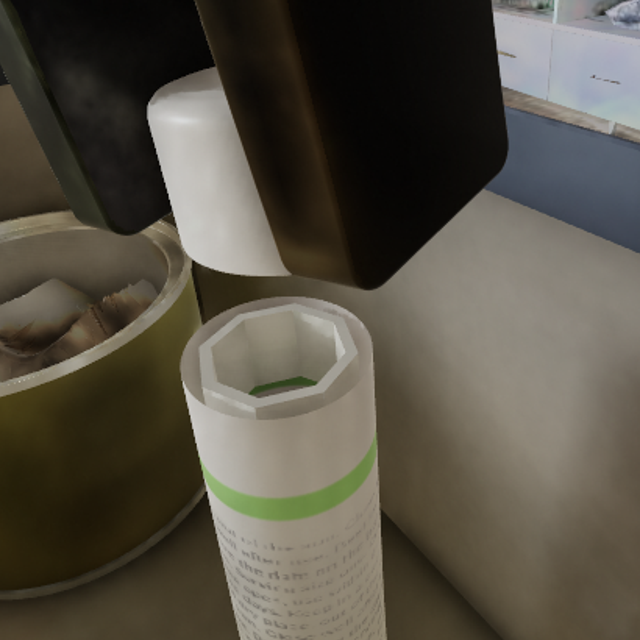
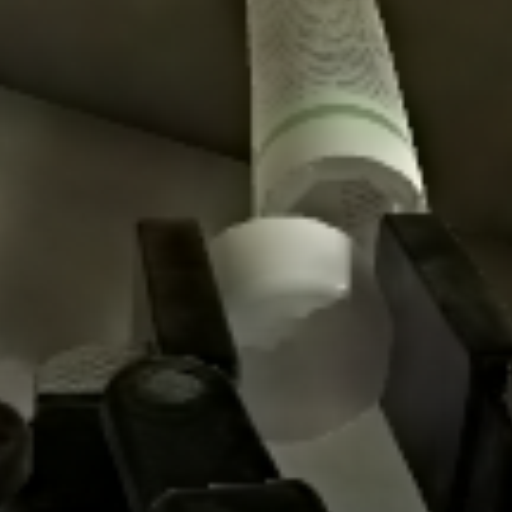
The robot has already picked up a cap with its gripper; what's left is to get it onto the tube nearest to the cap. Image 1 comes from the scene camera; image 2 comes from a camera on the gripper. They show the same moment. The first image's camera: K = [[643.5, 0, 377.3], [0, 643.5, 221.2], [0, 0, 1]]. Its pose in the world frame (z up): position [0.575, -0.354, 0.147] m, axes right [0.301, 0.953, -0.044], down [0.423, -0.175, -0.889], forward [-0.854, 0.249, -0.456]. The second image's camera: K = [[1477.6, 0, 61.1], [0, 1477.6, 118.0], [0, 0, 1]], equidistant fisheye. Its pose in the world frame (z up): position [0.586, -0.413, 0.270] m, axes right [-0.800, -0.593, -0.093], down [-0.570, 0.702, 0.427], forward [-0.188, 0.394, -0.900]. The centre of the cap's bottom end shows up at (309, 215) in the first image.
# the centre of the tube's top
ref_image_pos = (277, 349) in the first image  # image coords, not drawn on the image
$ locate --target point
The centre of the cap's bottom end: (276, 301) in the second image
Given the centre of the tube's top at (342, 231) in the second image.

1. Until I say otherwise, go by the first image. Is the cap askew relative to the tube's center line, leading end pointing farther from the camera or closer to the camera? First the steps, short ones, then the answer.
If it were straight, the cap would be seen about 64° from end-on
It's seen about 68° from end-on
Its tail end leans 68 - 64 = 4° farther from the camera, so its leading end points closer to the camera
Answer: closer
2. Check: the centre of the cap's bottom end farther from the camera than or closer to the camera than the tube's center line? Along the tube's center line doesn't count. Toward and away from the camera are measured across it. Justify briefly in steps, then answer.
The first image: leading end at (309, 215), tube at (277, 349)
The second image: leading end at (276, 301), tube at (342, 231)
Let g be the gap along the axis, d the offset away from the first image's camera, and s the offset to the right in the first image
s ≈ 5.1 mm
In the first image it looks 11.9 mm out along the axis: 0.79 g + 0.61 d - 0.02 s = 11.9
In the second image it looks -9.1 mm across the axis (right is positive): 0.56 d - 0.83 s = -9.1
Solving: g = 21.9 mm, d = -8.7 mm
Answer: closer
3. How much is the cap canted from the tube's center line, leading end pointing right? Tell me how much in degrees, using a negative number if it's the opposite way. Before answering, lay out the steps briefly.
Leading end at (309, 215)
10 mm back along its center line: (289, 113)
If it were straight, that would be at (299, 114)
The difference has a component of 8.6 px left
At about 11.33 px/mm, that's 8.6 / 11.33 = 0.8 mm
Its tail end leans asin(0.8 / 10) = 5° that way, so its leading end points right
Answer: 5
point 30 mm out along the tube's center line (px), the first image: (242, 110)
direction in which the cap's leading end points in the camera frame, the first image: [0.13, 0.91, 0.39]
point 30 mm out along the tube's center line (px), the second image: (361, 358)
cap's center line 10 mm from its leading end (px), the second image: (289, 348)
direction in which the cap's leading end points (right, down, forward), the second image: [-0.02, -0.43, 0.90]
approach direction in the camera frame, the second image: [0.09, -0.43, 0.90]
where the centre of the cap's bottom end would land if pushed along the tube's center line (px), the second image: (271, 213)
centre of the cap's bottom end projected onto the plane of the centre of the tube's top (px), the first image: (327, 390)
